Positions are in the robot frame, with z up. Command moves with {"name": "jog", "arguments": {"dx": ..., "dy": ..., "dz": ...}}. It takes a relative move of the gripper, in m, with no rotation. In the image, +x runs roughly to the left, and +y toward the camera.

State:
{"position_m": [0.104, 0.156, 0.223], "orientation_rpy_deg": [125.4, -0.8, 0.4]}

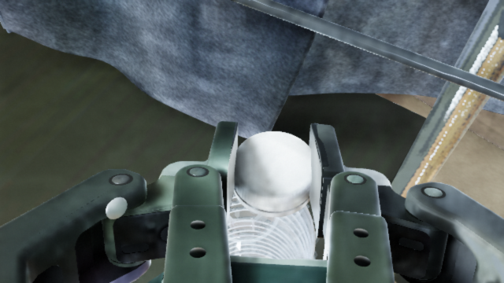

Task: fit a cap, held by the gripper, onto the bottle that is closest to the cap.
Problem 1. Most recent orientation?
[125.4, -0.8, 0.4]
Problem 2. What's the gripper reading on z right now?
0.223 m
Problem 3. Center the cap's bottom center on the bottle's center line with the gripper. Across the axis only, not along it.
{"name": "jog", "arguments": {"dx": 0.011, "dy": -0.004, "dz": 0.000}}
